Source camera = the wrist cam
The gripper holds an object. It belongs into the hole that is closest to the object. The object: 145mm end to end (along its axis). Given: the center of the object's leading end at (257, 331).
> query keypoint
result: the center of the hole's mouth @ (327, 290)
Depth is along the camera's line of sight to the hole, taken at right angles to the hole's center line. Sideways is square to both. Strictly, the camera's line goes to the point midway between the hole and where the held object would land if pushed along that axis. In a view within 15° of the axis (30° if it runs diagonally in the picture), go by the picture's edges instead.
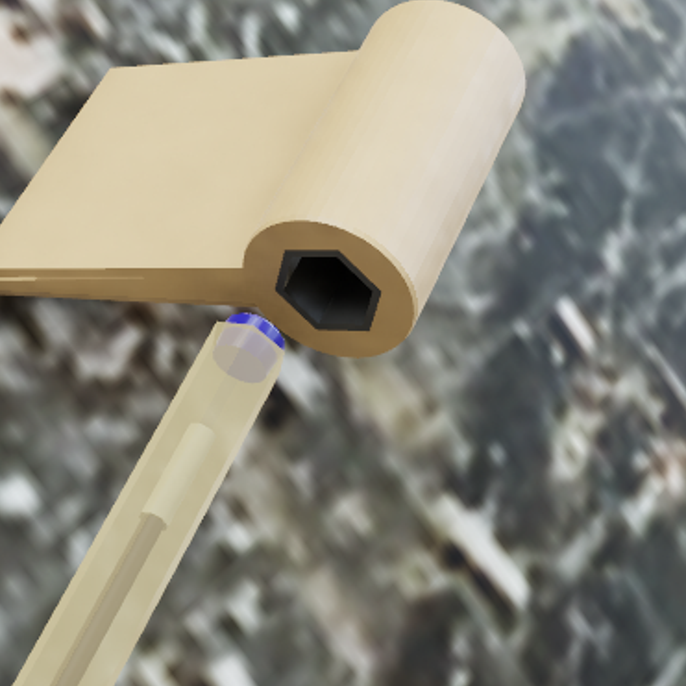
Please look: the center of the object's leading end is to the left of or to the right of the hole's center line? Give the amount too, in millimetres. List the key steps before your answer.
Leading end at (257, 331), hole at (327, 290)
Gap along the axis ≈ 6.8 mm
Pushed straight in, it lands at (284, 282)
Its miss has a component of 41.9 px to the left
Scale that way ≈ 10.71 px/mm
Offset = 41.9 / 10.71 = 3.9 mm
=> left, 3.9 mm
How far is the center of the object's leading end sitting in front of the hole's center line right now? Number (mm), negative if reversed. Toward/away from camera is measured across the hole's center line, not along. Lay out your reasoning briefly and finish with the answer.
Leading end at (257, 331), hole at (327, 290)
Gap along the axis ≈ 6.8 mm
Pushed straight in, it lands at (284, 282)
Its miss has a component of 13.2 px away from the viewer
Scale that way ≈ 7.08 px/mm
Offset = 13.2 / 7.08 = 1.9 mm
=> -1.9
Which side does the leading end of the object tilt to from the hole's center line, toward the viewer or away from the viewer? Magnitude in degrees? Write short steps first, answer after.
If it were straight, the object would be seen about 50° from end-on
It's seen about 58° from end-on
Its back end leans 58 - 50 = 8° away from the viewer, so its leading end points toward the viewer
=> toward, 8°
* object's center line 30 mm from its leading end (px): (112, 596)
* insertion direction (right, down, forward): [0.33, -0.69, 0.64]
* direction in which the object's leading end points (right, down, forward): [0.37, -0.76, 0.53]
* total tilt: 8°
